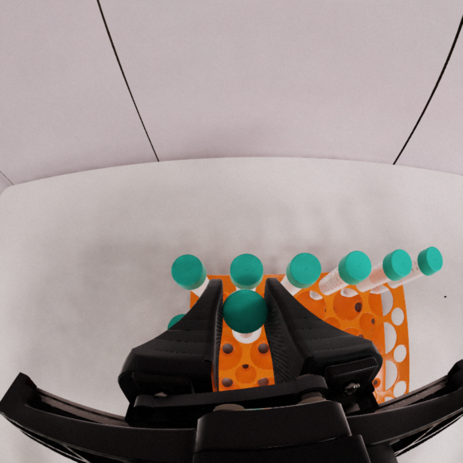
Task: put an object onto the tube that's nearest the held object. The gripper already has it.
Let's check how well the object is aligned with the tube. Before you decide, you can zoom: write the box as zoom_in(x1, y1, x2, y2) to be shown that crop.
zoom_in(200, 270, 300, 370)
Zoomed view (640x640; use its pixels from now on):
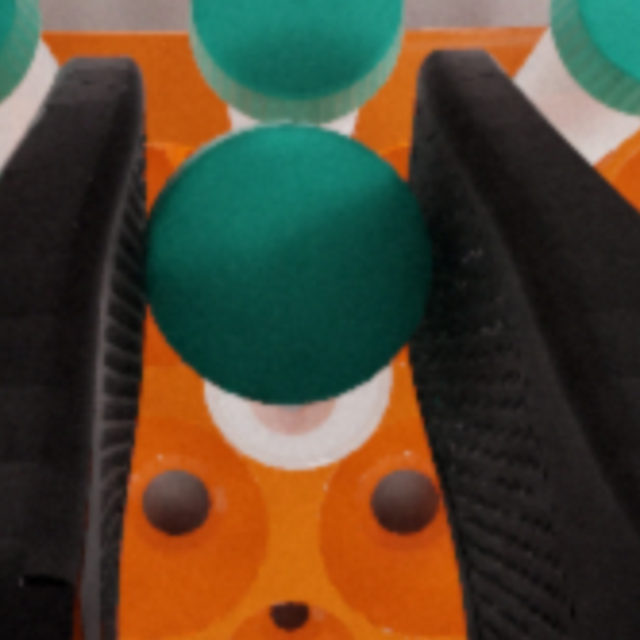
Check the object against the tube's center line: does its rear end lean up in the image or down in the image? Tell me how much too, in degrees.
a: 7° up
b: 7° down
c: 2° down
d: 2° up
b
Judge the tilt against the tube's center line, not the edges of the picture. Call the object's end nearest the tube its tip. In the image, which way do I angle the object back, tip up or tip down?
Tip down
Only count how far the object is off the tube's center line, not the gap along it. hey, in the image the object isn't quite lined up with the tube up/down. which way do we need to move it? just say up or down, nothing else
down
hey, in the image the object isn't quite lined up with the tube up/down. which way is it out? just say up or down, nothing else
up
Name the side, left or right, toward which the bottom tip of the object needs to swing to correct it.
right
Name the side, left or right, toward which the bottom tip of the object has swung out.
left
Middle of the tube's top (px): [297, 377]
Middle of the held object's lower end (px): [281, 260]
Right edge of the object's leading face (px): [422, 256]
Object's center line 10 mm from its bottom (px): [289, 264]
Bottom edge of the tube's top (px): [298, 469]
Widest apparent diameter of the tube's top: 188 px
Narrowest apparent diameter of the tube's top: 181 px
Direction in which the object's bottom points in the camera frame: [0.00, 0.30, 0.95]
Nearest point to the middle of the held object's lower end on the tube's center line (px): [300, 374]
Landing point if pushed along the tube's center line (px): [282, 280]
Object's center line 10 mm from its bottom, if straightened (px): [281, 247]
